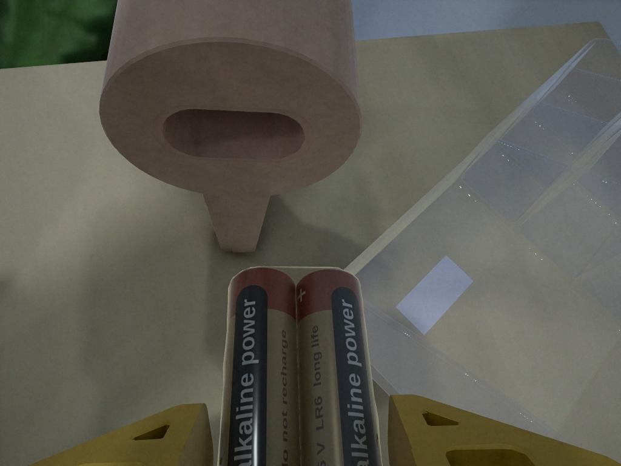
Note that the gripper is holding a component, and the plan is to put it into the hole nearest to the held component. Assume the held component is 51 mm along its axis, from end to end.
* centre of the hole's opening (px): (234, 136)
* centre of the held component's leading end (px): (296, 279)
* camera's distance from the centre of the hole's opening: 12.7 cm
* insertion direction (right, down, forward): [-0.03, -0.90, 0.43]
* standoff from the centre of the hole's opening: 34 mm
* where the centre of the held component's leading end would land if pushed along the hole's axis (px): (293, 149)
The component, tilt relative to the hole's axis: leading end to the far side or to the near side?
far side
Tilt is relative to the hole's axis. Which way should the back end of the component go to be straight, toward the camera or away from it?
Away from the camera, by 13.0°.
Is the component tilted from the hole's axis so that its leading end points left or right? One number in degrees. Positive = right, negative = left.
+0.2
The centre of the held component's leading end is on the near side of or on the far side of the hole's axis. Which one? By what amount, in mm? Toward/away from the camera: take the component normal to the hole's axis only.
5 mm to the far side
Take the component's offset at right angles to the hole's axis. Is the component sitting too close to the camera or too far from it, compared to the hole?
Too far
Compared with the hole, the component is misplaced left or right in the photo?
Right
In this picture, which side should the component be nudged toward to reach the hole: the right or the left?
It should be nudged toward the left.
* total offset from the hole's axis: 15 mm
